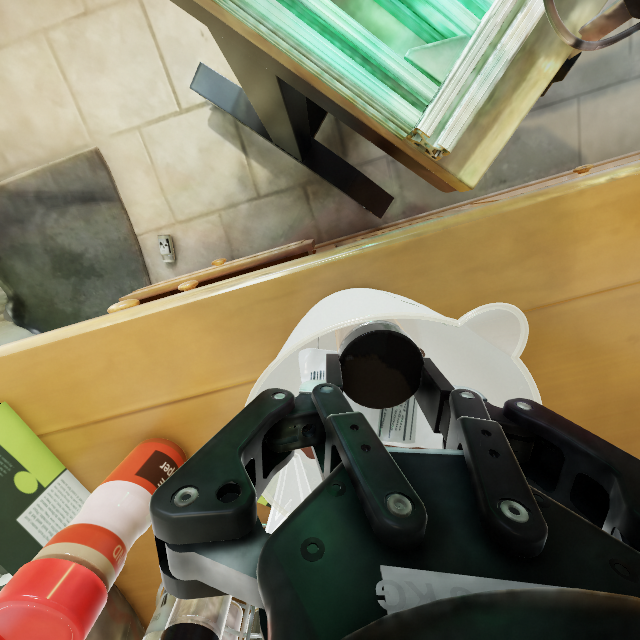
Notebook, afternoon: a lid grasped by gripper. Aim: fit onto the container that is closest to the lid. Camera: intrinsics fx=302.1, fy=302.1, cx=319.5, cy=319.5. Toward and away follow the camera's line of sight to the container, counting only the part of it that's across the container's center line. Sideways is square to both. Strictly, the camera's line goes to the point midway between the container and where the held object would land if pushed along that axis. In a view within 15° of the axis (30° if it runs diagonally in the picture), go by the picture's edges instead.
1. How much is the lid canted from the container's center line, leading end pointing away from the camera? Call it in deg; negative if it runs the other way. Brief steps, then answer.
If it were straight, the lid would be seen about 27° from end-on
It's seen about 26° from end-on
Its tail end leans 27 - 26 = 1° toward the camera, so its leading end points away from the camera
So: 1

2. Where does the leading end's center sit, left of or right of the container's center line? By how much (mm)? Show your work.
Leading end at (377, 361), container at (376, 357)
Gap along the axis ≈ 4.0 mm
Pushed straight on, it lands at (375, 358)
Its miss has a component of 1.0 px left
Scale that way ≈ 1.8 px/mm
Offset = 1.0 / 1.8 = 0.6 mm
So: 0.6 mm left
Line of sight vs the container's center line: 26 degrees
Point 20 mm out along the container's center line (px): (383, 374)
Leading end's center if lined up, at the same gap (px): (377, 360)
